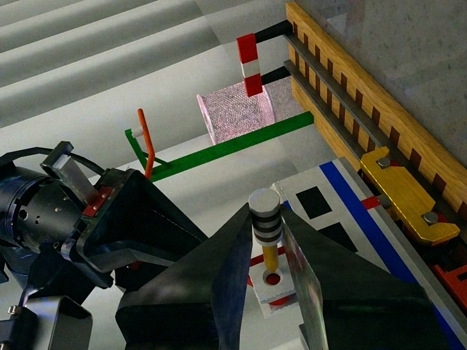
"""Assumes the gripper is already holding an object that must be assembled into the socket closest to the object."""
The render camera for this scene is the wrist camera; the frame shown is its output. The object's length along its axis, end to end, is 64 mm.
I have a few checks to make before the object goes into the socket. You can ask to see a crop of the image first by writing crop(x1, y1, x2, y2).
crop(240, 230, 340, 330)
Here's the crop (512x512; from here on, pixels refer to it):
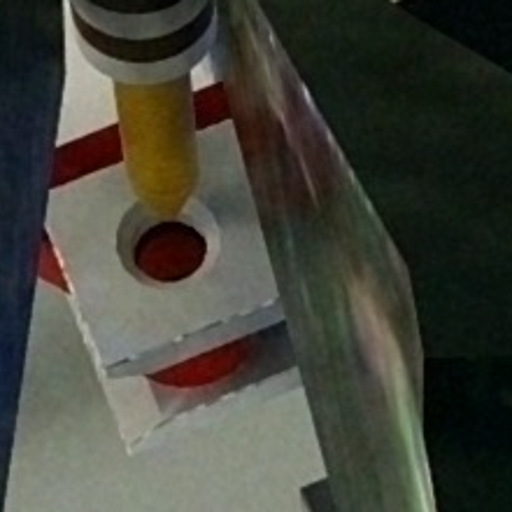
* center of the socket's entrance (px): [167, 240]
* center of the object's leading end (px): [167, 207]
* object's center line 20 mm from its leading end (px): [155, 110]
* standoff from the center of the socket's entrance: 2.6 mm
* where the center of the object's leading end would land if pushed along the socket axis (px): [168, 218]
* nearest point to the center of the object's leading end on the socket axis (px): [165, 230]
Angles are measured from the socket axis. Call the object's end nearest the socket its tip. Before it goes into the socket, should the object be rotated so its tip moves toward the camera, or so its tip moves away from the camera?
It should be rotated so its tip moves away from the camera.
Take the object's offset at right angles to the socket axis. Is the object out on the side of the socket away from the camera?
Yes
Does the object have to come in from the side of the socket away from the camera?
Yes
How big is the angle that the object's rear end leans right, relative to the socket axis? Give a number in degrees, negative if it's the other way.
1.2
